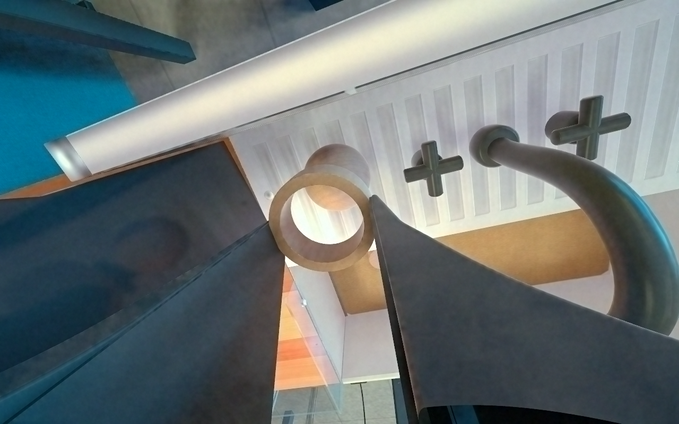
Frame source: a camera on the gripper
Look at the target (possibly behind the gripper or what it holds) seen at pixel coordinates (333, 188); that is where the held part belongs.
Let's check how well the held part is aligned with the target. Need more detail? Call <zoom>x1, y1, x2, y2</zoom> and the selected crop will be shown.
<zoom>270, 150, 410, 290</zoom>
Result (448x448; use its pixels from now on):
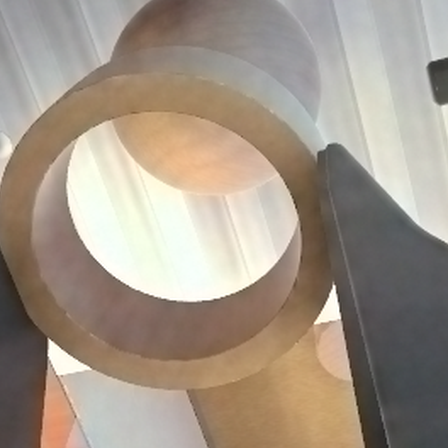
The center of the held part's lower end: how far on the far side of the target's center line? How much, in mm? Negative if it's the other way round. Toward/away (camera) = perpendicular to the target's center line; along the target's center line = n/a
0.6
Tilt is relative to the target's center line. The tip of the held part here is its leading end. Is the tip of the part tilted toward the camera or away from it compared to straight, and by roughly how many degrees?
Away from the camera, 3°
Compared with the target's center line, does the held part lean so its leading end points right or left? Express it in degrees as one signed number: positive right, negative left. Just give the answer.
2
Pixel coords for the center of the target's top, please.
[203, 124]
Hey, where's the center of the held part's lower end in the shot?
[182, 196]
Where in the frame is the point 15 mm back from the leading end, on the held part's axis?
[165, 242]
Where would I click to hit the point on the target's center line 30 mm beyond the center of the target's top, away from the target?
[182, 197]
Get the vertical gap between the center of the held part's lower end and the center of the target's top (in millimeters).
28.5 mm
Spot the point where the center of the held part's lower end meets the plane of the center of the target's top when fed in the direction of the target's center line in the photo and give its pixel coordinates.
[202, 127]
